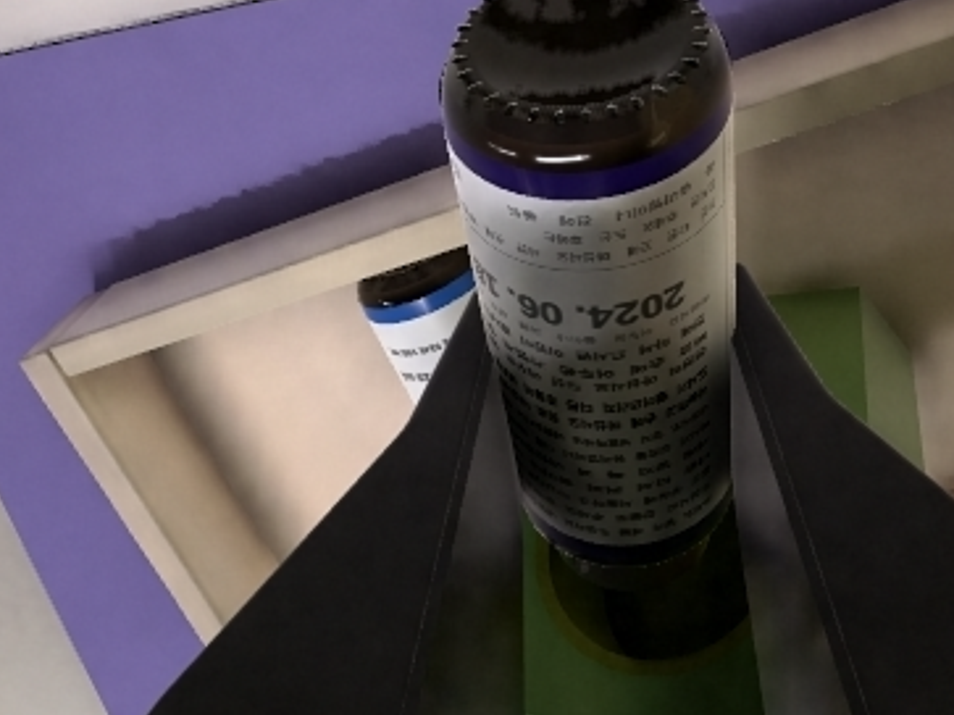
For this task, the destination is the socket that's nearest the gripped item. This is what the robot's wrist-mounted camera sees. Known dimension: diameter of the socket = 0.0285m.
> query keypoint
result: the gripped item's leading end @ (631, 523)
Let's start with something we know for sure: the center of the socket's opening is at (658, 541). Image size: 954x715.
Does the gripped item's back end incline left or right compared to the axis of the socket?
Right
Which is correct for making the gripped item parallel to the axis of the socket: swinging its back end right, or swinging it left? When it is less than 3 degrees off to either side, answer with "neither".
Left
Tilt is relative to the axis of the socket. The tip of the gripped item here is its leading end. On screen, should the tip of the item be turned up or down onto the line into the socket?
up
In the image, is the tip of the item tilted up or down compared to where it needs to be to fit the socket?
down
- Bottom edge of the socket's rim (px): (667, 659)
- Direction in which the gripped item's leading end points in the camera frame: [0.16, 0.64, 0.75]
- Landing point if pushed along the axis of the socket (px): (650, 539)
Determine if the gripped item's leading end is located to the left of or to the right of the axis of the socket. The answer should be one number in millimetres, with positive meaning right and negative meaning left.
-1
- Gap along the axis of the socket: 7 mm
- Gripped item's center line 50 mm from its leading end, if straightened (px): (428, 357)
